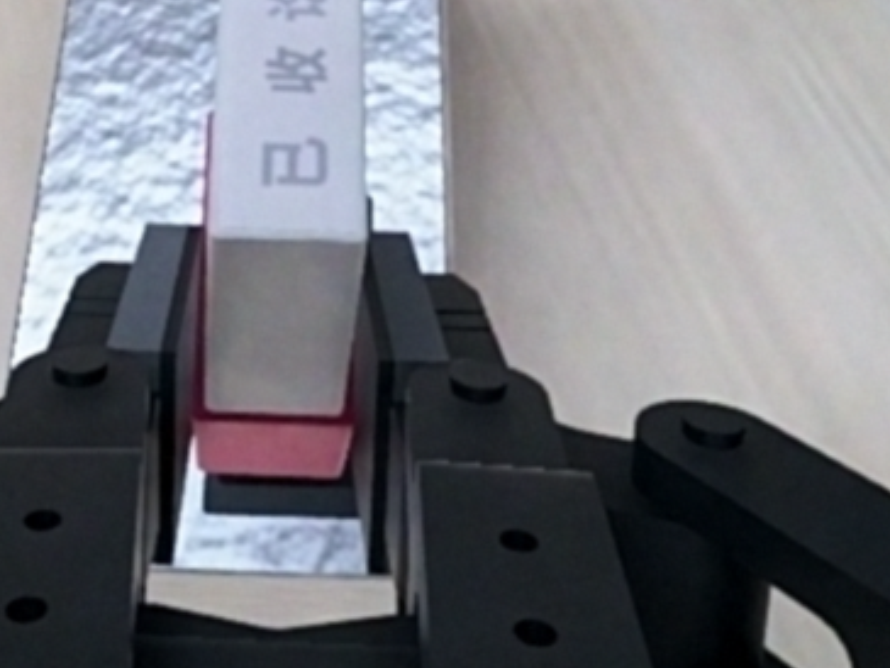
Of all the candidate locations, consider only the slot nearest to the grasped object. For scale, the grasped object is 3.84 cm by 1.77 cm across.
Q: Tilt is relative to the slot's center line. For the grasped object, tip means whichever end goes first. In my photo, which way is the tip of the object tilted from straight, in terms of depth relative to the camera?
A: Away from the camera
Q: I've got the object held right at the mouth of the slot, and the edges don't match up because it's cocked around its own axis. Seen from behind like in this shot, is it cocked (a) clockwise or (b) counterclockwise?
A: b
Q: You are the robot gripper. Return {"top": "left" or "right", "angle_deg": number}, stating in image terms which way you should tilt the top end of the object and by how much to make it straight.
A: {"top": "left", "angle_deg": 9}
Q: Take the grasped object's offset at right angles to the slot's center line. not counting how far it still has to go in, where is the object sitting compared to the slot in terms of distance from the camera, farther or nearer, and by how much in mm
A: nearer, 4.9 mm
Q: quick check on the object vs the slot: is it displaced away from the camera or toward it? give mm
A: toward the camera, 4.9 mm
